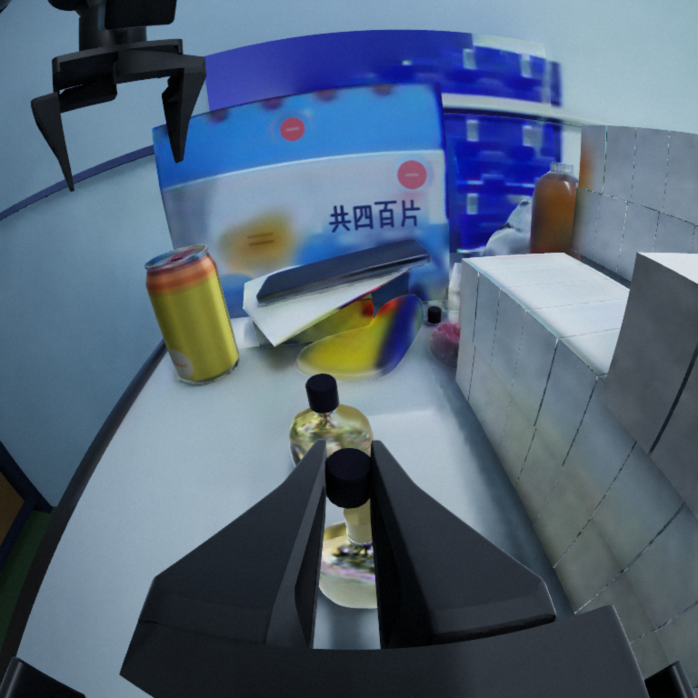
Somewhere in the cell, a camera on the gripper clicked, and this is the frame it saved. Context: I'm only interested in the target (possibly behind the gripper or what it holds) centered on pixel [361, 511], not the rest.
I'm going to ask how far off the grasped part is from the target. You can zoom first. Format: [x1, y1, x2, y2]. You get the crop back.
[310, 450, 420, 560]
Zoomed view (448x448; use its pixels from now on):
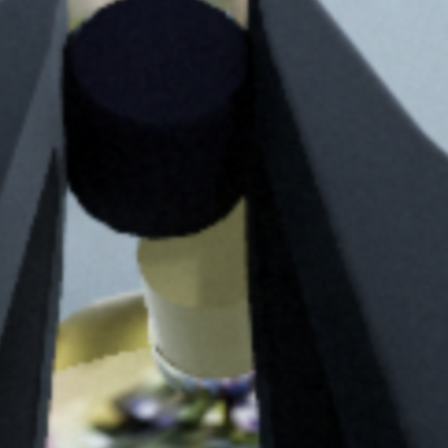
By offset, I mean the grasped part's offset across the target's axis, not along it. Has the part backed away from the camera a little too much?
Yes
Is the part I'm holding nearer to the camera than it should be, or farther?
It's farther than it should be.
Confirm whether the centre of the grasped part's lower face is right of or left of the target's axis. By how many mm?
left, 2.9 mm
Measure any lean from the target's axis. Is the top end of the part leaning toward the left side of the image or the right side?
Right side
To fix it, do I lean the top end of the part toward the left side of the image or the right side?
Left side
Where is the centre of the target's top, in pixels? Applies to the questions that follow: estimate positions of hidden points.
[208, 249]
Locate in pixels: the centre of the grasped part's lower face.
[158, 167]
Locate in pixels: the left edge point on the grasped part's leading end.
[63, 174]
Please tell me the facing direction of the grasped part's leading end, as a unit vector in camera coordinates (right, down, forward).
[-0.01, 0.86, 0.51]
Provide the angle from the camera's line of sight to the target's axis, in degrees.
34 degrees
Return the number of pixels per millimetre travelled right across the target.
12.6
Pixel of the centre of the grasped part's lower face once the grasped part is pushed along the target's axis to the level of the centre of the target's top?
[162, 194]
